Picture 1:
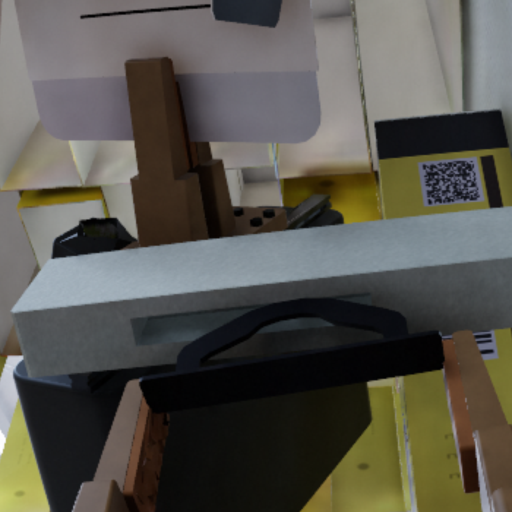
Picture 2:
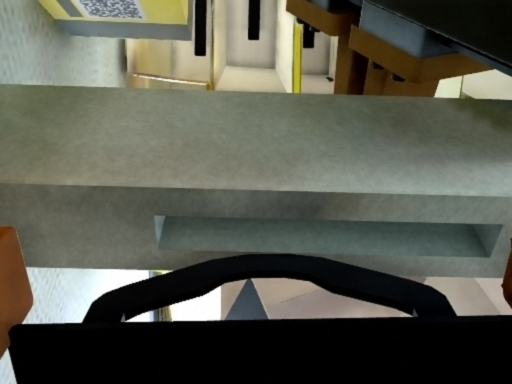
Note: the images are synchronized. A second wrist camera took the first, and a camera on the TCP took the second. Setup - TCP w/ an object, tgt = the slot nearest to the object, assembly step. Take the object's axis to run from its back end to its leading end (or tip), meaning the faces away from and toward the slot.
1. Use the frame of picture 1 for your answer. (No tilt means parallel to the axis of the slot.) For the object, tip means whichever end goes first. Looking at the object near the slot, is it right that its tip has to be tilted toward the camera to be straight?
No
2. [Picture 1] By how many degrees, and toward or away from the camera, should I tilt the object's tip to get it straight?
13 degrees, away from the camera.
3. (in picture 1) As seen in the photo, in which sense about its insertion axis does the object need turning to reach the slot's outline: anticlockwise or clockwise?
clockwise
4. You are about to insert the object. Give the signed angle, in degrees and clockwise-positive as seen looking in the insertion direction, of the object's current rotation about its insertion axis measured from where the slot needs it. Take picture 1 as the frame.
-3°
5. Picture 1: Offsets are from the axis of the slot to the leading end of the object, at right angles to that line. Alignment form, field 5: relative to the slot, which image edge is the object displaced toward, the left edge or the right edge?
Right edge
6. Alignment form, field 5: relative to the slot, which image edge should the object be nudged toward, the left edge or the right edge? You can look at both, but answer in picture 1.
Left edge
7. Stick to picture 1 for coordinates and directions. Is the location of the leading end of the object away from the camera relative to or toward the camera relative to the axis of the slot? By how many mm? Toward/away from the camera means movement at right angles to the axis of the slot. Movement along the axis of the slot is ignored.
Toward, 6 mm
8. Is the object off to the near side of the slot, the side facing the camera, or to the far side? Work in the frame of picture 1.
near
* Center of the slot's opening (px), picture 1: (250, 319)
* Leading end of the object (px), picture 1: (290, 302)
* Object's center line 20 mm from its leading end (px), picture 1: (290, 360)
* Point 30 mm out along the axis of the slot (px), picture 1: (238, 383)
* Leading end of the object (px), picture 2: (266, 257)
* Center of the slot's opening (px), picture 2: (327, 237)
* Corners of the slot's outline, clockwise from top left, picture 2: (154, 215), (503, 224), (490, 257), (157, 249)
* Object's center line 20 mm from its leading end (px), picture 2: (269, 334)
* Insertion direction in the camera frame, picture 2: [0.00, -0.59, 0.81]
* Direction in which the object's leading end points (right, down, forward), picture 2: [0.00, -0.38, 0.92]
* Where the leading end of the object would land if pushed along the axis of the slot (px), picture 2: (266, 252)
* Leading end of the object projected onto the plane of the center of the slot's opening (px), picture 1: (290, 300)
